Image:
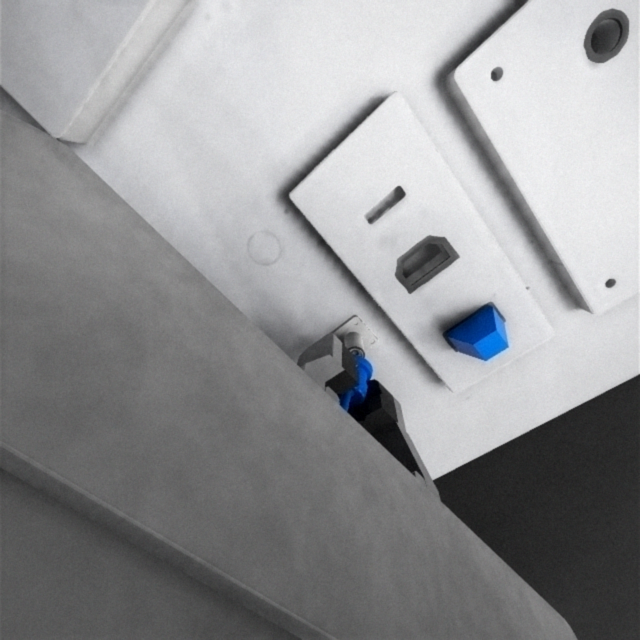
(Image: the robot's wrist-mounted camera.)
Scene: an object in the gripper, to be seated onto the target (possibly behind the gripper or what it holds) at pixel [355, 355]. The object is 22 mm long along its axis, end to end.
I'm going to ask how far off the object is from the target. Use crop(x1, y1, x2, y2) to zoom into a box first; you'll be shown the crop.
crop(310, 310, 420, 420)
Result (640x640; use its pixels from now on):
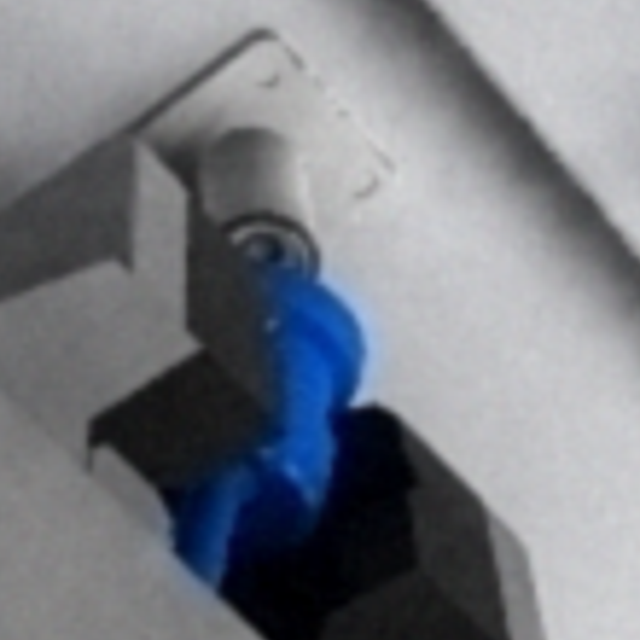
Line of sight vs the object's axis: 48°
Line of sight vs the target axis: 30°
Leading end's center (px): x=262, y=330
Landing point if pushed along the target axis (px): x=258, y=284
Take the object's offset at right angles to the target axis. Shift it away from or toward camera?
Toward
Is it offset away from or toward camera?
Away
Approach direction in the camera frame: [0.05, -0.39, 0.92]
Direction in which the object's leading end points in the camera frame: [0.30, -0.61, 0.74]
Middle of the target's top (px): x=262, y=266
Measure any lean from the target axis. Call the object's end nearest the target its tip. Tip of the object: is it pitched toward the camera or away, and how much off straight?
Toward, 14°
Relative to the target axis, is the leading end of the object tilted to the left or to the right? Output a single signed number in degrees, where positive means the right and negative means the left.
17
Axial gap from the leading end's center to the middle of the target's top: 6.3 mm
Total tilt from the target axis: 22°
